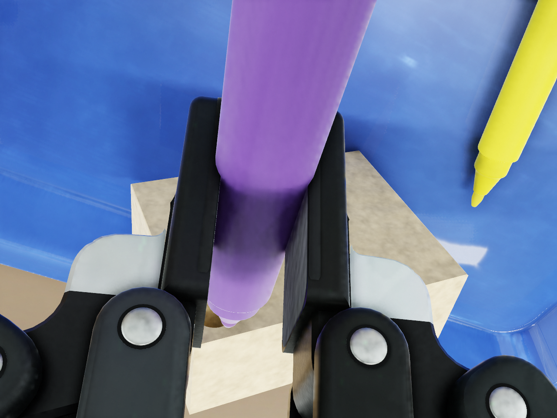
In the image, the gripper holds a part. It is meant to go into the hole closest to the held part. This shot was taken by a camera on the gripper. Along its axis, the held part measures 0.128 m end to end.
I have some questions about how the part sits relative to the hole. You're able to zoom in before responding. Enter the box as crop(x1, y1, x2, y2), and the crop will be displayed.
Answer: crop(90, 208, 300, 418)
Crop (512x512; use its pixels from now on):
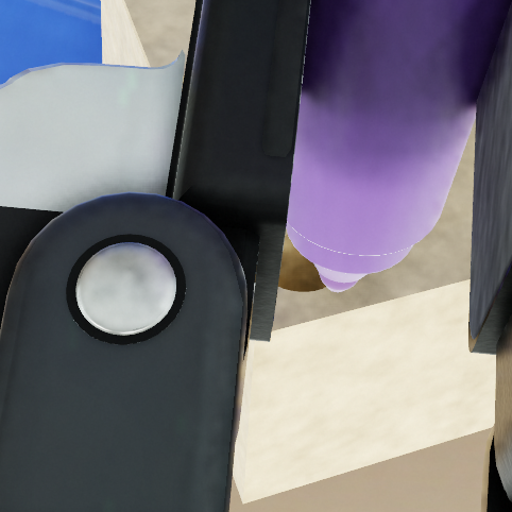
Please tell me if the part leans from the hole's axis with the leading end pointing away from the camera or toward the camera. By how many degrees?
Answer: away, 19°
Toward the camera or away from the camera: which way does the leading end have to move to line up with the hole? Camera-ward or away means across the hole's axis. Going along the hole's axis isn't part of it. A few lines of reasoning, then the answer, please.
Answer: Leading end at (336, 285), hole at (300, 262)
Gap along the axis ≈ 4.6 mm
Pushed straight in, it lands at (332, 312)
Its miss has a component of 46.4 px toward the camera
Scale that way ≈ 7.16 px/mm
Offset = 46.4 / 7.16 = 6.5 mm
Answer: away
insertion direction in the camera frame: [-0.13, 0.76, 0.63]
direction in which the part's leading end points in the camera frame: [-0.15, 0.52, 0.84]
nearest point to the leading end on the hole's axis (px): (303, 235)
